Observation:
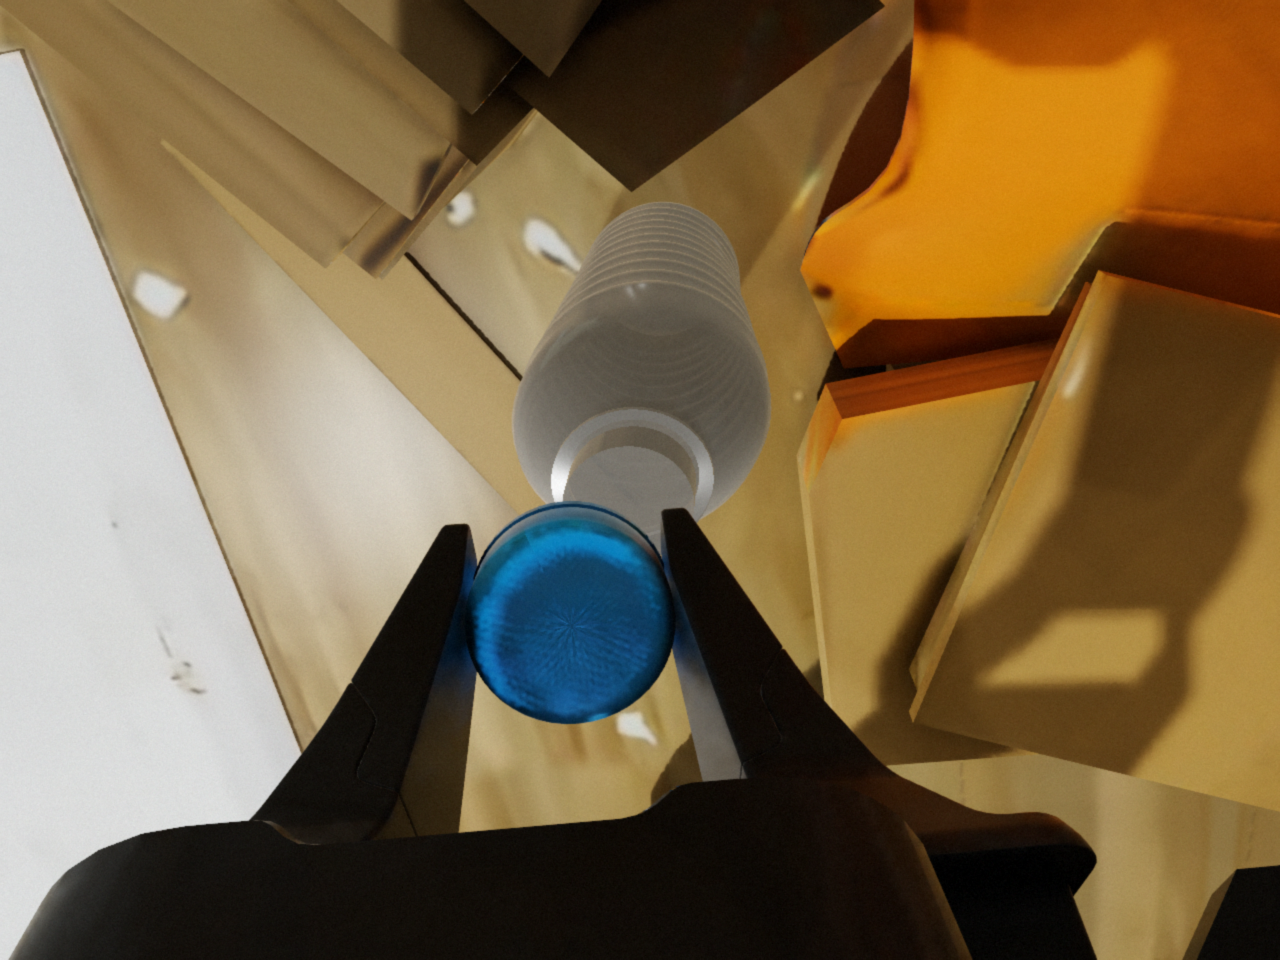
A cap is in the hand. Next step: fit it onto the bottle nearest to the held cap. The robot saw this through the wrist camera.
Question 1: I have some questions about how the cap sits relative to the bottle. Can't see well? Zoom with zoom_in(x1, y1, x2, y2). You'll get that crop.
zoom_in(370, 330, 760, 720)
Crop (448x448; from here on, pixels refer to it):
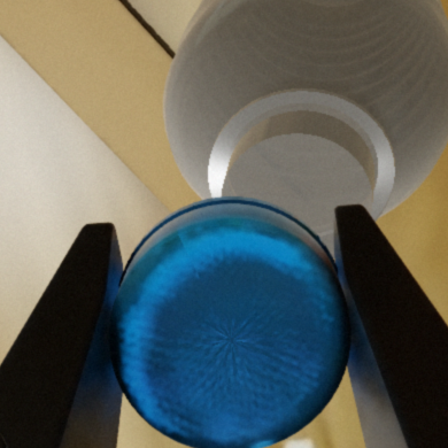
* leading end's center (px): (231,308)
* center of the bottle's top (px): (297,202)
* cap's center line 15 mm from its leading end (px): (232,337)
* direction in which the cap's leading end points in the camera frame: [-0.07, -0.13, 0.99]
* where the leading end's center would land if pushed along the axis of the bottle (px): (247,184)
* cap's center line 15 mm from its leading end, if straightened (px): (223,372)

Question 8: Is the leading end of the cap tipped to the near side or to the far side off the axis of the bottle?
far side

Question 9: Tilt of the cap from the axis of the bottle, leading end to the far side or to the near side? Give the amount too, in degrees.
far side, 19 degrees

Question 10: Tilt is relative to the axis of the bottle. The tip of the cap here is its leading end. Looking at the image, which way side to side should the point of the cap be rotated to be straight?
Right

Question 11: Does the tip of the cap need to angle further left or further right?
Further right

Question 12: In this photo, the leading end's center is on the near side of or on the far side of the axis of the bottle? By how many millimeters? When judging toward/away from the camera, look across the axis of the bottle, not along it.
near side, 2.6 mm
